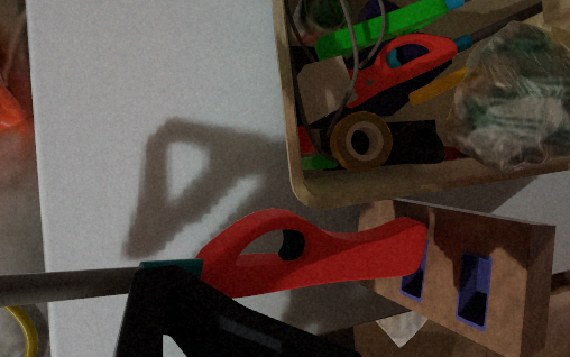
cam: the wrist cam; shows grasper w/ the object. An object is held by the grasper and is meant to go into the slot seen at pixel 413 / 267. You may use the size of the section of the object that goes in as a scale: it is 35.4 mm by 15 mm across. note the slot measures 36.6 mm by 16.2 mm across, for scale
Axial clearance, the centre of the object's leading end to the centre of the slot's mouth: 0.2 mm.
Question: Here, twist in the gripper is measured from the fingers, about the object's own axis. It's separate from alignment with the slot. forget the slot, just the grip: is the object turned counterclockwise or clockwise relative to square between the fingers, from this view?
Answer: counterclockwise

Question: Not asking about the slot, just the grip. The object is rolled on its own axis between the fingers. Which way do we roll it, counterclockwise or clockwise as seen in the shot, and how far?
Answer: Clockwise, 18°

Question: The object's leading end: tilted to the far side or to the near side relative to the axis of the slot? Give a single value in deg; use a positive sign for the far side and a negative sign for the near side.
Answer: 0

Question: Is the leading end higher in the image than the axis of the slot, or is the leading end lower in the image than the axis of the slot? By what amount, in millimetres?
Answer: Higher, 14.5 mm

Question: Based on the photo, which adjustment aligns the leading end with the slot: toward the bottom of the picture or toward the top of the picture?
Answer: Down

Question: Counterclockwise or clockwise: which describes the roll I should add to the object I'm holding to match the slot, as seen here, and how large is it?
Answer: Counterclockwise, 7°.

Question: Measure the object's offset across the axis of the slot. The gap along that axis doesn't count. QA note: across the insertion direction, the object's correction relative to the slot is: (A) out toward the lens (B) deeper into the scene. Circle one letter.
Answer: B

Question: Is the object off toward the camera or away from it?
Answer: toward

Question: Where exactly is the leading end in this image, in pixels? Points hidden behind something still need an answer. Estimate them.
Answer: x=416, y=244

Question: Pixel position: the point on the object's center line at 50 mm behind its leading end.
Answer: x=365, y=247

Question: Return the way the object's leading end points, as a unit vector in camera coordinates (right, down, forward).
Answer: [0.76, 0.14, 0.64]

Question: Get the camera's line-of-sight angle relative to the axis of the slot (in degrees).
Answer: 37°

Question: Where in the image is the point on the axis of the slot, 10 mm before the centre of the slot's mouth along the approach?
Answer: x=404, y=268

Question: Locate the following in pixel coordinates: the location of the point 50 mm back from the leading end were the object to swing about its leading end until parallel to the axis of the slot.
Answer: x=365, y=246

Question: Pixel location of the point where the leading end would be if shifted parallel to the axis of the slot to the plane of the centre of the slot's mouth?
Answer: x=417, y=244
